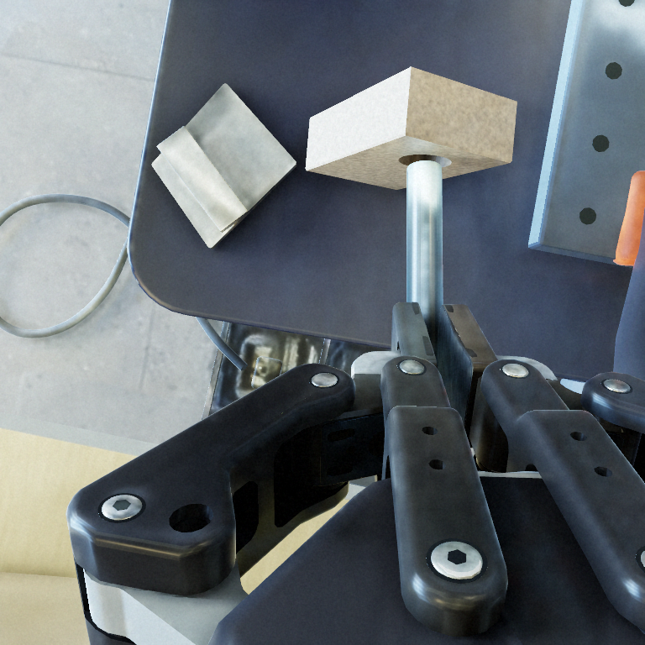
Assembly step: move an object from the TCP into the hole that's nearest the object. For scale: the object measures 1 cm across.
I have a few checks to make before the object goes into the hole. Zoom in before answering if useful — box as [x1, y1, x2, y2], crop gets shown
[340, 110, 520, 290]
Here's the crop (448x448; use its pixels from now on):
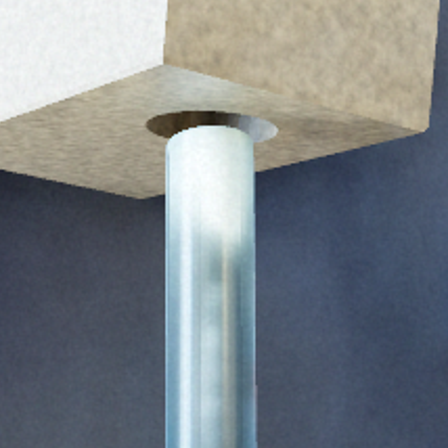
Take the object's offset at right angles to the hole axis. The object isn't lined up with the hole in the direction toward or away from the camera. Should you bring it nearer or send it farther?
Farther
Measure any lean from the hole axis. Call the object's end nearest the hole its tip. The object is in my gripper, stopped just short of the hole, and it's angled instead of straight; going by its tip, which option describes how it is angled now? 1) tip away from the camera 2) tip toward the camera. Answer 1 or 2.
1
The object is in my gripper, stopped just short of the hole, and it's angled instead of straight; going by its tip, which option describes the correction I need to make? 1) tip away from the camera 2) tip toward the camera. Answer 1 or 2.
2
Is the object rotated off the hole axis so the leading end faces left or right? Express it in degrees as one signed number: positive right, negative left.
-5
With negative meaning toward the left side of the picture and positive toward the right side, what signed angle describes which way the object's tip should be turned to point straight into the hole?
+5°
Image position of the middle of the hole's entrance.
[211, 128]
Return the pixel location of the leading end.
[209, 142]
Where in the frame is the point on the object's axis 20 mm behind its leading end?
[210, 307]
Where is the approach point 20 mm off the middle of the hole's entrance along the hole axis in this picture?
[196, 295]
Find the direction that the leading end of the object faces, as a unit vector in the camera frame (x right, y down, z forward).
[0.03, -0.98, 0.19]
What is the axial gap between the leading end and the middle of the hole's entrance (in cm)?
0.30
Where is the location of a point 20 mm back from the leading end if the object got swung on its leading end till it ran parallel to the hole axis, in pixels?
[194, 314]
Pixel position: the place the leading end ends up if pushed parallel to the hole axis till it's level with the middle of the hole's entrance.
[211, 116]
